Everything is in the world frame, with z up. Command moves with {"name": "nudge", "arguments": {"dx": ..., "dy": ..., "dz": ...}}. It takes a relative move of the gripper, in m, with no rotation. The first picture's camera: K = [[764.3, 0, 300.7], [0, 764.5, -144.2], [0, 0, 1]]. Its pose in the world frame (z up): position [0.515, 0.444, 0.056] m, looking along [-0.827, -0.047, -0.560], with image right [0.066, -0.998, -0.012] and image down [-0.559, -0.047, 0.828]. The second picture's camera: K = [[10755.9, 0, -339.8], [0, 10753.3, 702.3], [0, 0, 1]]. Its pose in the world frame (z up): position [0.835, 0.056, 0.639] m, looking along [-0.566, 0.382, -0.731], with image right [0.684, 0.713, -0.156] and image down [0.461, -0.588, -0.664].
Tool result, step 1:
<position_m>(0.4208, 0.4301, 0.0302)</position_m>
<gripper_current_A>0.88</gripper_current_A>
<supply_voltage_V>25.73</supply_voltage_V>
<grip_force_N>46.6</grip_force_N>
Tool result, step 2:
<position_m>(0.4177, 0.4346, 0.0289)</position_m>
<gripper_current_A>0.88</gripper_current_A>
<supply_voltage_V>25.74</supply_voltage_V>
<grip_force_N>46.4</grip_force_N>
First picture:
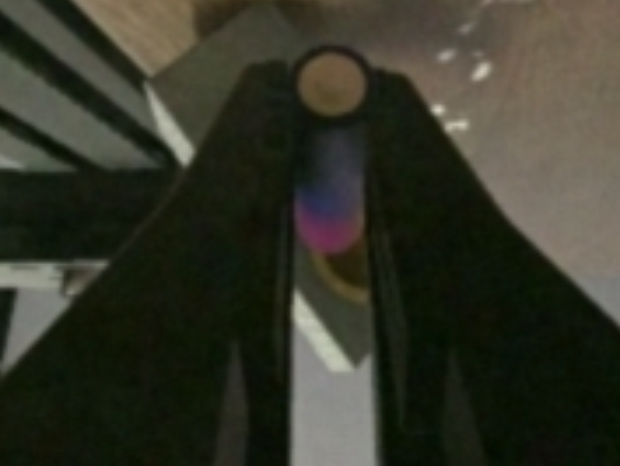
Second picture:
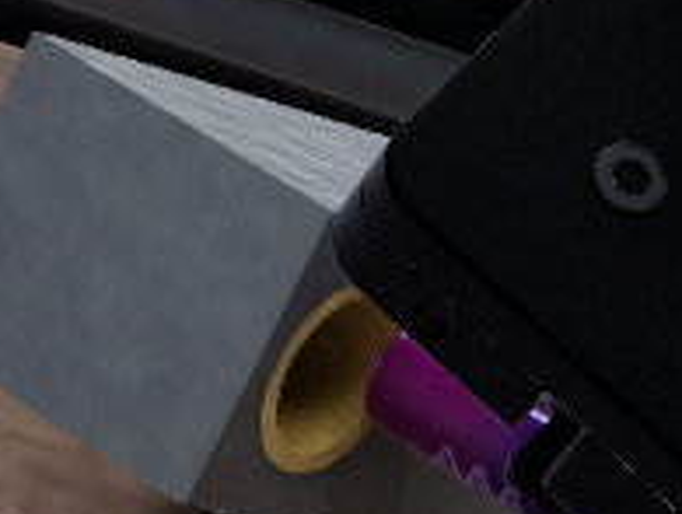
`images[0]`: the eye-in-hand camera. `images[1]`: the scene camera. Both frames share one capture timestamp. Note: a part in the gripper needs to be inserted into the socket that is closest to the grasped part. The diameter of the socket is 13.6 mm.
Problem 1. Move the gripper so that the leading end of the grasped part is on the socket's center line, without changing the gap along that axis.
{"name": "nudge", "arguments": {"dx": 0.0000, "dy": -0.0055, "dz": 0.0025}}
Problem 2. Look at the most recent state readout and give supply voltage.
25.74 V
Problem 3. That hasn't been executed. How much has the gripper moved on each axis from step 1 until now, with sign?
(-0.0031, 0.0045, -0.0013)
